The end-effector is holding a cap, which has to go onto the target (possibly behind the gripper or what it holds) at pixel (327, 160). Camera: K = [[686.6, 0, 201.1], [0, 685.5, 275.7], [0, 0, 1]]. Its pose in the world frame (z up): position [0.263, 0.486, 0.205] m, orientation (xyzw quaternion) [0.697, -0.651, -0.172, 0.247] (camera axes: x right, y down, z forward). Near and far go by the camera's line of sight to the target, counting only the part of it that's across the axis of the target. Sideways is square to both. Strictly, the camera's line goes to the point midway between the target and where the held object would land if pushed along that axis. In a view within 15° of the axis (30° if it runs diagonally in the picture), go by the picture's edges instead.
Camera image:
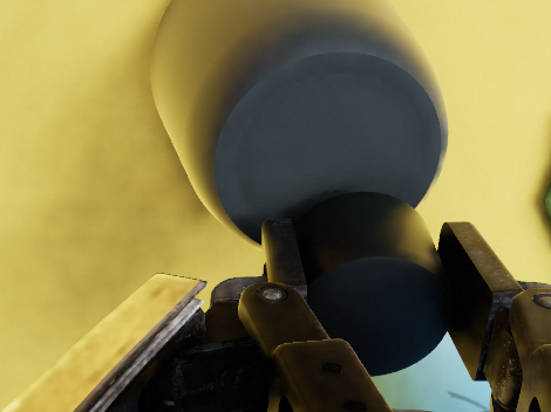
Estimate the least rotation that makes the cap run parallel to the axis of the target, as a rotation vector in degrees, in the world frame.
[7, 3, 0]

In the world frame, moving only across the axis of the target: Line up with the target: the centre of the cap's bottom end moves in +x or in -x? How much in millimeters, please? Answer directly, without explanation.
+x, 23 mm

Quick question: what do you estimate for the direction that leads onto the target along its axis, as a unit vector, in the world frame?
[0.00, 0.00, -1.00]

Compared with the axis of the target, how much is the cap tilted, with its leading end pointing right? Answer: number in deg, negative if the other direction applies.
7

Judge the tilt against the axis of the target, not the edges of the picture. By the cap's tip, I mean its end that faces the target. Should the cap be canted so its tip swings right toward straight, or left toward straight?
Left

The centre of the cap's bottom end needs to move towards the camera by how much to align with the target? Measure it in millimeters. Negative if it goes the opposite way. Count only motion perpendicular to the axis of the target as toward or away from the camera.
25

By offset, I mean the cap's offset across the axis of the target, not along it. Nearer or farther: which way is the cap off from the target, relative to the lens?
Farther
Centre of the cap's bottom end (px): (355, 254)
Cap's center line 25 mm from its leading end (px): (370, 316)
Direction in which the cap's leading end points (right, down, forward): [0.04, -0.60, 0.80]
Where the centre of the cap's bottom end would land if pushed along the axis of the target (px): (349, 242)
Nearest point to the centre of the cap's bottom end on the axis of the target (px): (332, 171)
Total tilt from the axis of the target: 7°
